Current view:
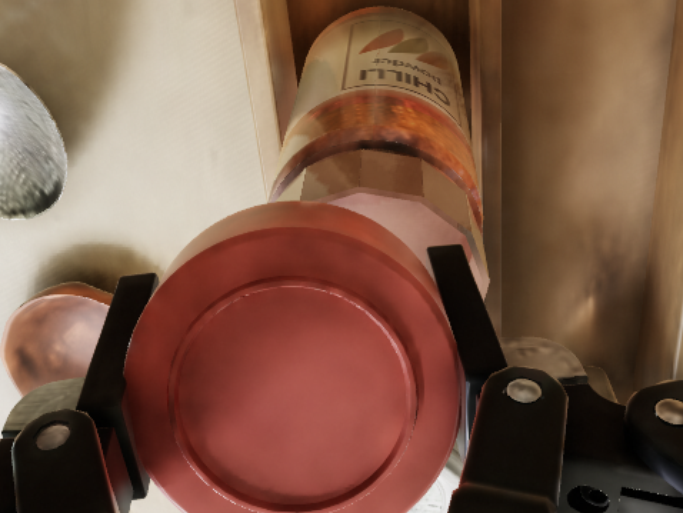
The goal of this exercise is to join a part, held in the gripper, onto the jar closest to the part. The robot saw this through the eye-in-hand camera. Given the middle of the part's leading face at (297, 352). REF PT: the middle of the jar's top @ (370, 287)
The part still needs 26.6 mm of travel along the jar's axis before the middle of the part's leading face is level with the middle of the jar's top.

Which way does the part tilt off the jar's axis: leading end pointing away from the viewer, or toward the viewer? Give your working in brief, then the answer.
If it were straight, the part would be seen about 42° from end-on
It's seen about 21° from end-on
Its rear end leans 42 - 21 = 21° toward the viewer, so its leading end points away from the viewer
Final answer: Away
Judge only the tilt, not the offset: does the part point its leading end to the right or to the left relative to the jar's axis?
Left
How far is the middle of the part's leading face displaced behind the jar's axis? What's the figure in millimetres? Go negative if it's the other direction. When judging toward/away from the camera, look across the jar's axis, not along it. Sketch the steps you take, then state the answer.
Leading end at (297, 352), jar at (370, 287)
Gap along the axis ≈ 26.6 mm
Pushed straight on, it lands at (310, 266)
Its miss has a component of 14.2 px toward the viewer
Scale that way ≈ 3.78 px/mm
Offset = 14.2 / 3.78 = 3.8 mm
Final answer: -3.8
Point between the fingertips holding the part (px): (295, 289)
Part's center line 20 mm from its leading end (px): (292, 397)
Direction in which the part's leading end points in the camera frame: [0.01, -0.14, 0.99]
